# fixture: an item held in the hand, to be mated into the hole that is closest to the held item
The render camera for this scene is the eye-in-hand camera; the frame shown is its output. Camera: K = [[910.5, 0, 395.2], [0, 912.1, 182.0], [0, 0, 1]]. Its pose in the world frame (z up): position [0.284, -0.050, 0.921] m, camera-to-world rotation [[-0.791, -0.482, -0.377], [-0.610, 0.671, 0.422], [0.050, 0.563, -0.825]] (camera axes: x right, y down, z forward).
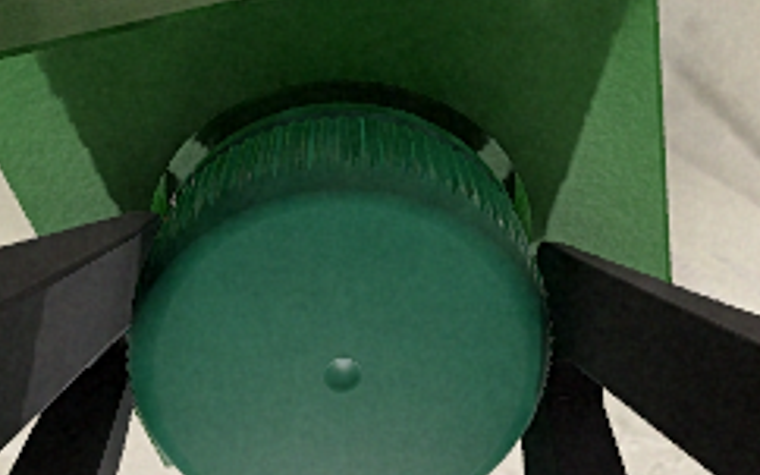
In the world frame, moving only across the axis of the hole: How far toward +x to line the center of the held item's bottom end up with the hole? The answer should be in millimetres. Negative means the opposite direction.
0

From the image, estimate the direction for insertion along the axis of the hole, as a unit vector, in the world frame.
[0.00, 0.00, -1.00]

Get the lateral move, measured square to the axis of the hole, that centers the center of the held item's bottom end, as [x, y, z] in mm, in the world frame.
[0.4, -0.6, 0.0]

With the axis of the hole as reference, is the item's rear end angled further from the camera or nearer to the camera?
nearer

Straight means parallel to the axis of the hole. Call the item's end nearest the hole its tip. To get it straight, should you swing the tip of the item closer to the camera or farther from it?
closer
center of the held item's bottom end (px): (342, 282)
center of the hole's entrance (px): (342, 248)
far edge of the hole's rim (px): (343, 382)
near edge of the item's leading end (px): (341, 102)
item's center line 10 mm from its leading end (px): (344, 326)
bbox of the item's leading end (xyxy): [152, 103, 526, 438]
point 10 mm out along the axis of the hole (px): (342, 304)
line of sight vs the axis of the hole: 38 deg
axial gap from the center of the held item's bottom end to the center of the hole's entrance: 5 mm
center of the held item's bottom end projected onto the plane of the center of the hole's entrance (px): (342, 253)
